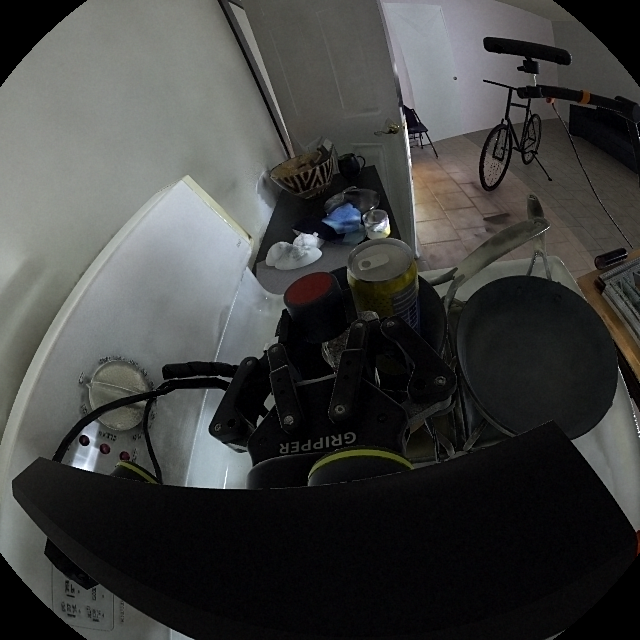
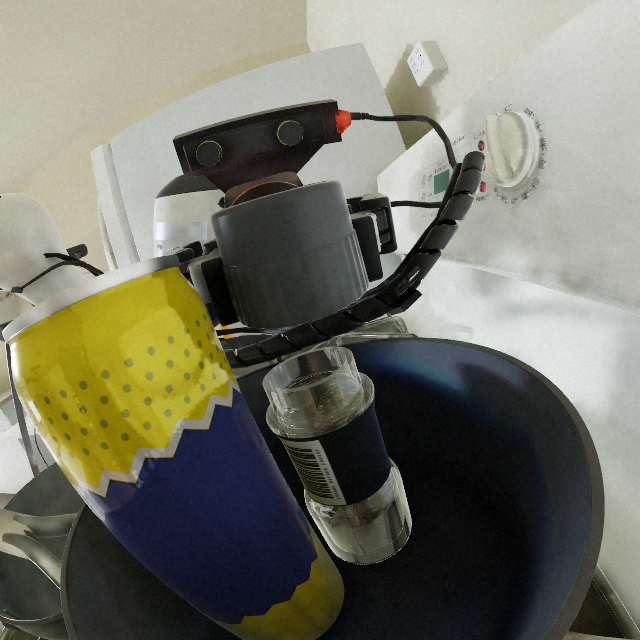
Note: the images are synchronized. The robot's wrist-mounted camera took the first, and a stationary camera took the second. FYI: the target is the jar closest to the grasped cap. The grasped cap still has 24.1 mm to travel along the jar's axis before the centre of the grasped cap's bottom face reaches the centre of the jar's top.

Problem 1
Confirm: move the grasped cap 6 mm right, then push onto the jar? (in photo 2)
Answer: No. That move goes the wrong way. Tilt the grasped cap's top 2.4° left and 9.6° farther from the camera, pivoting on its bottom. Move the grasped cap 6 mm left. Then push it straight on.
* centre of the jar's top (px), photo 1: (340, 338)
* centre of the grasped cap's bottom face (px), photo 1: (325, 322)
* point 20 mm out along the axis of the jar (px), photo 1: (334, 323)
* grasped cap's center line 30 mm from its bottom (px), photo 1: (310, 291)
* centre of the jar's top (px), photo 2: (306, 367)
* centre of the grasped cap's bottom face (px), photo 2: (301, 296)
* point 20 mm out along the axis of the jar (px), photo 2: (288, 313)
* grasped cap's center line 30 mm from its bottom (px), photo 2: (277, 206)
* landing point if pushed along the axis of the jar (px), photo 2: (323, 361)
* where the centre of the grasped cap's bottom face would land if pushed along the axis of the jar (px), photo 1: (333, 339)
